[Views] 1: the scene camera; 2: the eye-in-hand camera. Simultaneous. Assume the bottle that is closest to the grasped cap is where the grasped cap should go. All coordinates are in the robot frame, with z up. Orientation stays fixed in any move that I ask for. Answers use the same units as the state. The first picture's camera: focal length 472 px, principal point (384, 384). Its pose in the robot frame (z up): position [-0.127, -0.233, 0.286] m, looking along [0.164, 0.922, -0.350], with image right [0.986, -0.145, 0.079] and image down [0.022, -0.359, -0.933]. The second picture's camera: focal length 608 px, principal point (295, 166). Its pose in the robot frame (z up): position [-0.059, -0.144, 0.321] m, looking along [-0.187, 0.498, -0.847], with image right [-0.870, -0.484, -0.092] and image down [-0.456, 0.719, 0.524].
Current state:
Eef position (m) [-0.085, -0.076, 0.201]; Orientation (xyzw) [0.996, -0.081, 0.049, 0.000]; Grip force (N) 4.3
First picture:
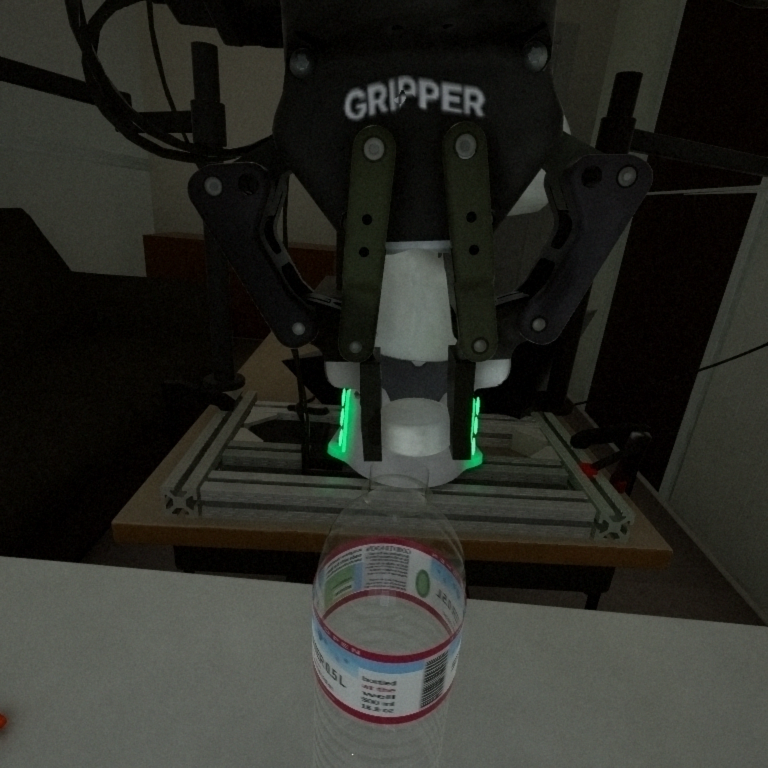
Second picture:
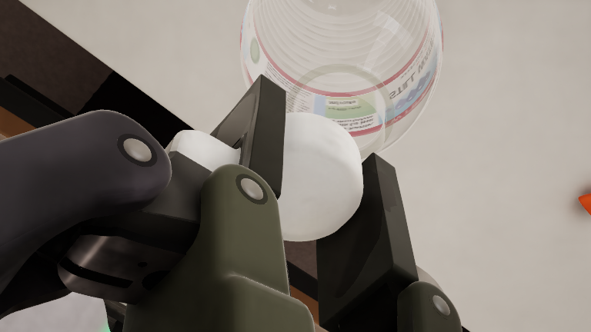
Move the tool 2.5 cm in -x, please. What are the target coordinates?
[-0.110, -0.076, 0.201]
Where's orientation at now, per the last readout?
[0.996, -0.081, 0.049, 0.000]
